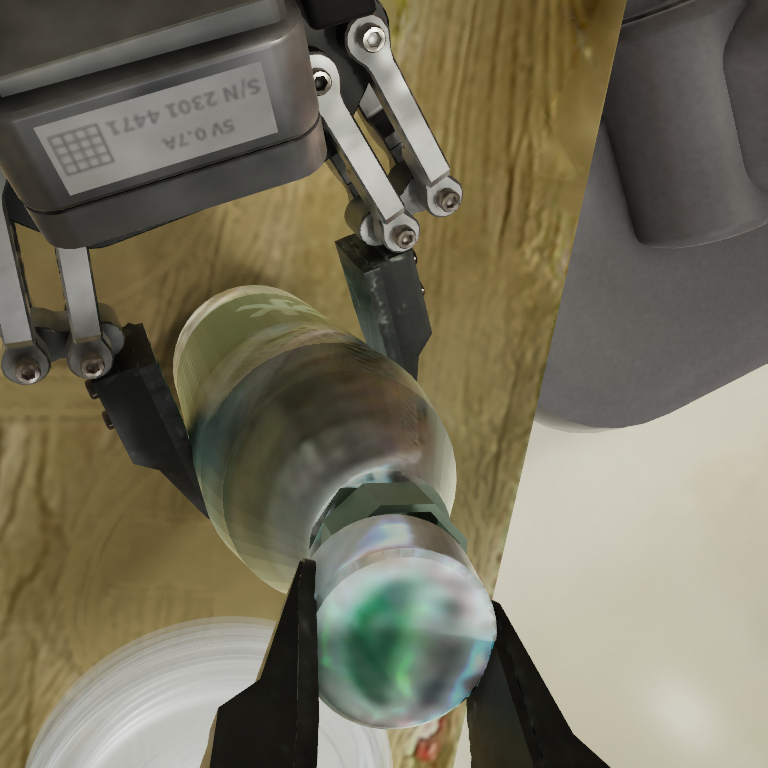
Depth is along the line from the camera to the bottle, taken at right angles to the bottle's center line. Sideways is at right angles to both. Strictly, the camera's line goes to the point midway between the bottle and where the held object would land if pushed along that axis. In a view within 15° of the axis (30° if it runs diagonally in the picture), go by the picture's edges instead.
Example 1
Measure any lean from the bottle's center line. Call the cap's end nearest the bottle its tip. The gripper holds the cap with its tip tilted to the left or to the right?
The tip is tilted to the right.
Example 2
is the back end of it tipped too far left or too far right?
left
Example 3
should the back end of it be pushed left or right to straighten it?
right
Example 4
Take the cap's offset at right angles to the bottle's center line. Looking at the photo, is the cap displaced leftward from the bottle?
Yes
